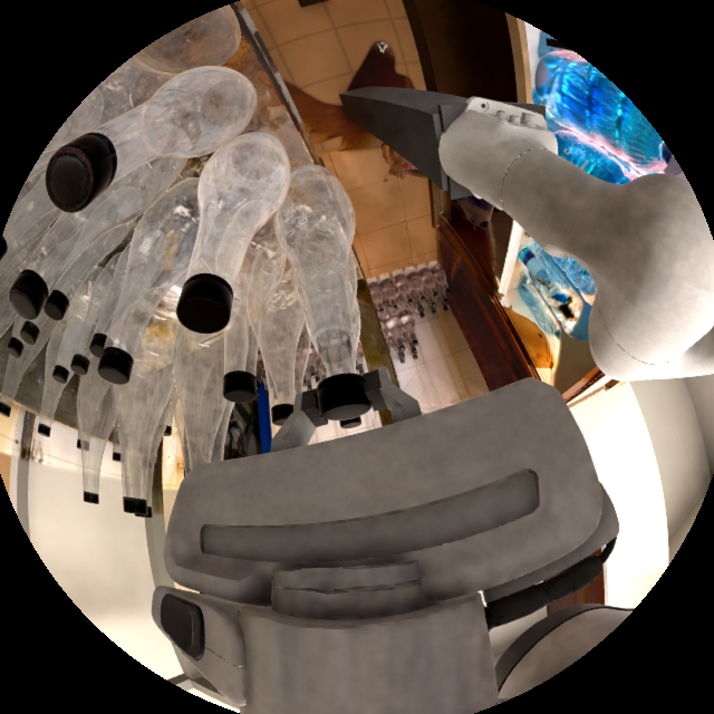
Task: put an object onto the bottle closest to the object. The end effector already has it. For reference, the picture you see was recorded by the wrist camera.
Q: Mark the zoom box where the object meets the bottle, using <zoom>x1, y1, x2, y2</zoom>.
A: <zoom>250, 260, 410, 420</zoom>
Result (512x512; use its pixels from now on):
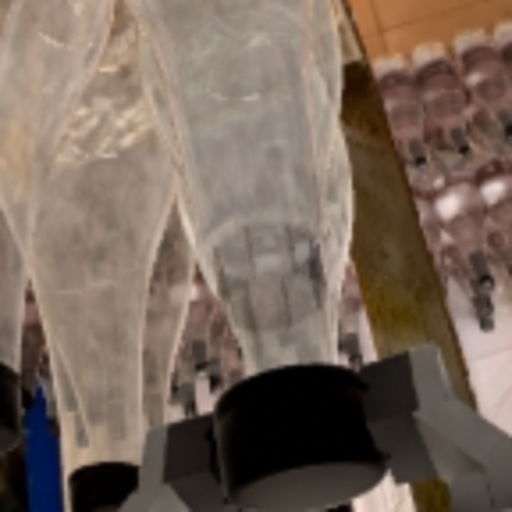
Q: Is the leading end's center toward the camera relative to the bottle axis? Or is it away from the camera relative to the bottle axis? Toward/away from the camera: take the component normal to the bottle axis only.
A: Toward
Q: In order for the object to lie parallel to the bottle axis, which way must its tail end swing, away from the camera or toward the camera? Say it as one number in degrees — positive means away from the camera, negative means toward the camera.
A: 0
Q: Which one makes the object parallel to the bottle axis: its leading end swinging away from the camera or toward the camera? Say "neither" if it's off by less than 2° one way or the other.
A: neither
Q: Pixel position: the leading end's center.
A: (292, 401)
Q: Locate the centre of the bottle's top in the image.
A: (274, 305)
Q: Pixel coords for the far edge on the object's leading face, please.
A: (297, 431)
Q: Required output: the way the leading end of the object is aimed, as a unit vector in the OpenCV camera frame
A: [-0.19, -0.85, 0.50]
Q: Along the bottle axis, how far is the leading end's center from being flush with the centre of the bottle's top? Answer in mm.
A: 28.3 mm
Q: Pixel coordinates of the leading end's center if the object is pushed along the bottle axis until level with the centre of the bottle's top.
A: (269, 275)
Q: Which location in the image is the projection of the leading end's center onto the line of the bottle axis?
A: (296, 425)
